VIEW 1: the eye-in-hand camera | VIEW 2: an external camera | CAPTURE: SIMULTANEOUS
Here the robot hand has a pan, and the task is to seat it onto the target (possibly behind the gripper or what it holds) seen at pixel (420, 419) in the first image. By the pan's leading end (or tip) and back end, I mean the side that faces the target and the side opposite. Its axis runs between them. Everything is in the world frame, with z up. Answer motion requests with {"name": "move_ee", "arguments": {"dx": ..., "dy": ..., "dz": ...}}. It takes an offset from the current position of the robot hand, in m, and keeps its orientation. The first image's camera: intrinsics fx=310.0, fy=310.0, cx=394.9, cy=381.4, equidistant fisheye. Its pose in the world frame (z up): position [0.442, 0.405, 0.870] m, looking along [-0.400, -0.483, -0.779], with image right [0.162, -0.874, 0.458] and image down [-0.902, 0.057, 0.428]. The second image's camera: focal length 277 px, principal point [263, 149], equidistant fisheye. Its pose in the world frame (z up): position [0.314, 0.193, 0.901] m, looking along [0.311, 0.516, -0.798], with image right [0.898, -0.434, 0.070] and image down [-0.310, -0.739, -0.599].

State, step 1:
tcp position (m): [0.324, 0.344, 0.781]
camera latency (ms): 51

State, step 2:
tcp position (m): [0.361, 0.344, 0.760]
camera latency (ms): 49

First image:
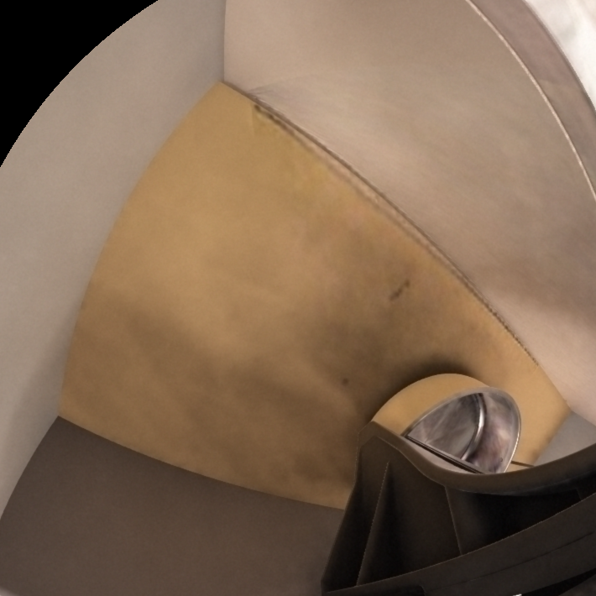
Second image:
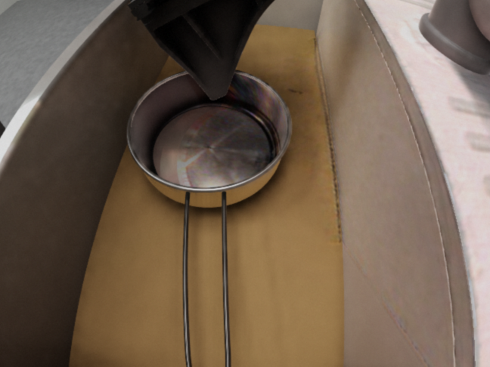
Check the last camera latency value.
49 ms
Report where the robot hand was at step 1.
[0.324, 0.344, 0.781]
